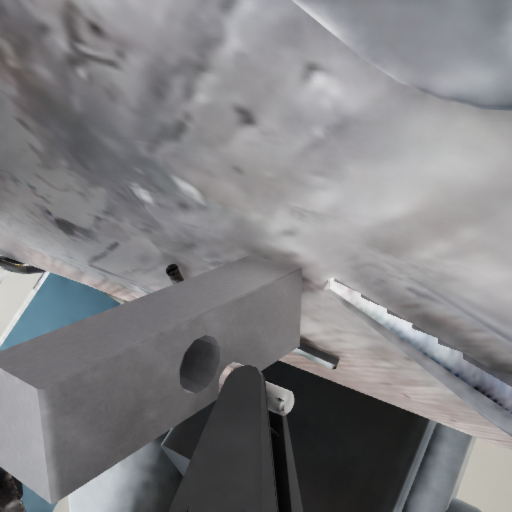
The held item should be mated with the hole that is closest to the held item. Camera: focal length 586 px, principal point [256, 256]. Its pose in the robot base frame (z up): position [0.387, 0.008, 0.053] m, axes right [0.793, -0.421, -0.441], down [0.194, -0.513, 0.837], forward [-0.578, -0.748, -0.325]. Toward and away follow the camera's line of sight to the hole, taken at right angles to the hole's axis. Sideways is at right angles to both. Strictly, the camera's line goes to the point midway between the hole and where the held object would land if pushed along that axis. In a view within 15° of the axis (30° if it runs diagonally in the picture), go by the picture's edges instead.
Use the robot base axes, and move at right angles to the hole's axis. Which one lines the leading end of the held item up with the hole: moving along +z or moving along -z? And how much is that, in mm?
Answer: -z, 1 mm
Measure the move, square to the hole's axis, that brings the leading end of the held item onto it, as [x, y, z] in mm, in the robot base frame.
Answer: [0.0, -1.6, -0.9]
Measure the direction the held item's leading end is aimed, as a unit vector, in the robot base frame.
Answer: [-1.00, 0.02, 0.00]
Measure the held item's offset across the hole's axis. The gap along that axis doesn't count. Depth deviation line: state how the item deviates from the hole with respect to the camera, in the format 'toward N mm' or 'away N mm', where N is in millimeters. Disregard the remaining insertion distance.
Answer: toward 2 mm
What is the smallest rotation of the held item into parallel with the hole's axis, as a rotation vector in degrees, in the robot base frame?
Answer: [0, 0, 1]
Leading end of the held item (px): [225, 377]
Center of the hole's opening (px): [200, 364]
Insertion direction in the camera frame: [-0.79, -0.19, 0.58]
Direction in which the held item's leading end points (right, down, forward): [-0.80, -0.20, 0.57]
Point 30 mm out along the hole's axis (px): [318, 412]
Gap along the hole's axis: 8 mm
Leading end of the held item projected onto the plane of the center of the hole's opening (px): [195, 365]
